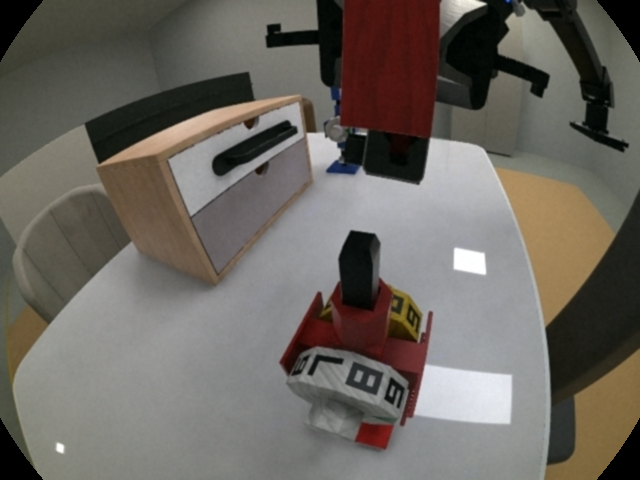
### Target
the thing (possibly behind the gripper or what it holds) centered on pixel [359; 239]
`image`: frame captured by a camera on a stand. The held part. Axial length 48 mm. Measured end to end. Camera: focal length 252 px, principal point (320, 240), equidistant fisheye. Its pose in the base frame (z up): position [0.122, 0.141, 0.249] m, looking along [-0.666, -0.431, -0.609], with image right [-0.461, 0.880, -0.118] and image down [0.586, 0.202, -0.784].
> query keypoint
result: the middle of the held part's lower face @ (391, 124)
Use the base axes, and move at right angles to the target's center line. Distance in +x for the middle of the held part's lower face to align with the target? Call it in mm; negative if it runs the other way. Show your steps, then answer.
Move right ≈ -10.2 mm, along [-0.29, 0.96, 0.00]
Move away from the camera ≈ -6.0 mm, along [-0.96, -0.29, 0.00]
x: -10.2 × -0.29 + -6.0 × -0.96 = 8.7 mm
So: 8.7
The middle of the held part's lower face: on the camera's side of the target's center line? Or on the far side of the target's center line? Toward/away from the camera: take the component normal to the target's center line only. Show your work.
Lower end at (391, 124), target at (359, 239)
Gap along the axis ≈ 35.8 mm
Pushed straight on, it lands at (389, 228)
Its miss has a component of 10.8 px away from the camera
Scale that way ≈ 1.79 px/mm
Offset = 10.8 / 1.79 = 6.0 mm
So: Far side
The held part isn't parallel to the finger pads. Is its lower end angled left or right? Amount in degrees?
1 deg right
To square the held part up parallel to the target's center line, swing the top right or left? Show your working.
Lower end at (391, 124)
30 mm back along its center line: (397, 21)
If it were straight, that would be at (384, 18)
The difference has a component of 13.7 px right
At about 3.83 px/mm, that's 13.7 / 3.83 = 3.6 mm
Its top leans asin(3.6 / 30) = 7° that way, so its lower end points left
So: Left
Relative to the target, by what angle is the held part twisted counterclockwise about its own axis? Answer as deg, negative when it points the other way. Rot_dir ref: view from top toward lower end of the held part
8
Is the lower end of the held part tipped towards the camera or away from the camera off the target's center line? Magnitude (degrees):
7 deg towards
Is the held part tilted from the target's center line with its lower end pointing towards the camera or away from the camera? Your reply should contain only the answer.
Towards
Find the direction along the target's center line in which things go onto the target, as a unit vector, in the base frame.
[0.00, 0.00, -1.00]
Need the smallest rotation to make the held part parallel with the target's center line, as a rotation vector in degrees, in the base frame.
[5, 8, 0]
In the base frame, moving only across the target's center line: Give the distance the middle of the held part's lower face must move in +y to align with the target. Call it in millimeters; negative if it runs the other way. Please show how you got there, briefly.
Move right ≈ -10.2 mm, along [-0.29, 0.96, 0.00]
Move away from the camera ≈ -6.0 mm, along [-0.96, -0.29, 0.00]
y: -10.2 × 0.96 + -6.0 × -0.29 = -8.1 mm
So: -8.1
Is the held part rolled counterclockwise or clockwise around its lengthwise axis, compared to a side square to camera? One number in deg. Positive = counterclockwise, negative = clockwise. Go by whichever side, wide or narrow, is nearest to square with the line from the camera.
-4
